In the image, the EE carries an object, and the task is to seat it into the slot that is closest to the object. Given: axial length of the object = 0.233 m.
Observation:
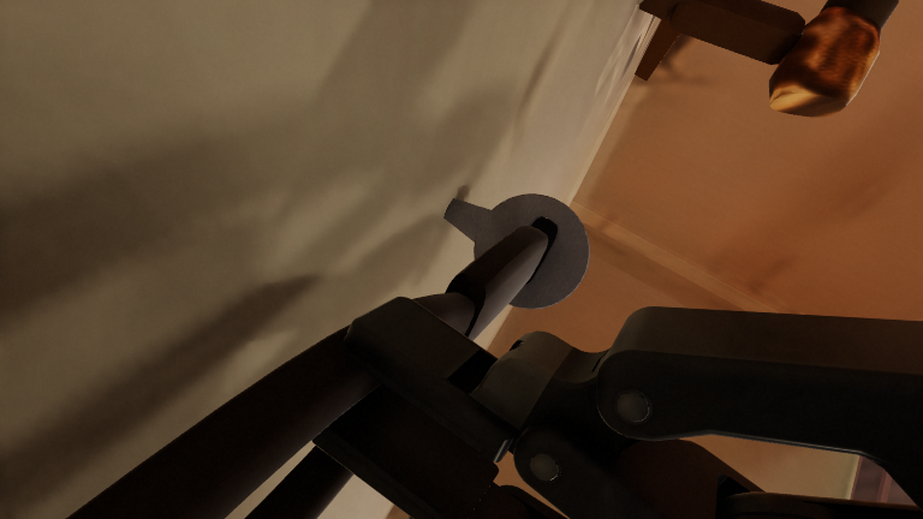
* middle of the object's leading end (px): [526, 254]
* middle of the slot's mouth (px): [530, 251]
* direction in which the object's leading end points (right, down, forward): [0.40, -0.30, 0.87]
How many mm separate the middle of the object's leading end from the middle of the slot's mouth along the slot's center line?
Can't tell exactly when looking along the axis: about 0 to 12 mm. A side view would help.
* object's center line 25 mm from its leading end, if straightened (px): [520, 256]
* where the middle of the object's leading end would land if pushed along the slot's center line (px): [527, 254]
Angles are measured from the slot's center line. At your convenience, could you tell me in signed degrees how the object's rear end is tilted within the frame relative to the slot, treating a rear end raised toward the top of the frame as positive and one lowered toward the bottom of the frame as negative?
-15°
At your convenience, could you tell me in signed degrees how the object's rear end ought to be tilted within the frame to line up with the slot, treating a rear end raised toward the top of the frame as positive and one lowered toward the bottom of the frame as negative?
+15°
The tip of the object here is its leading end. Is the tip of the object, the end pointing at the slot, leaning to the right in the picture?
Yes
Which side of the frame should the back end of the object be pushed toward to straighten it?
Right
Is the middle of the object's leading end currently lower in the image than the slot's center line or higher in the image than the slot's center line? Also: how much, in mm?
1 mm lower
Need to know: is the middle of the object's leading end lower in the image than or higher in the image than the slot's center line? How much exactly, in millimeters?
1 mm lower
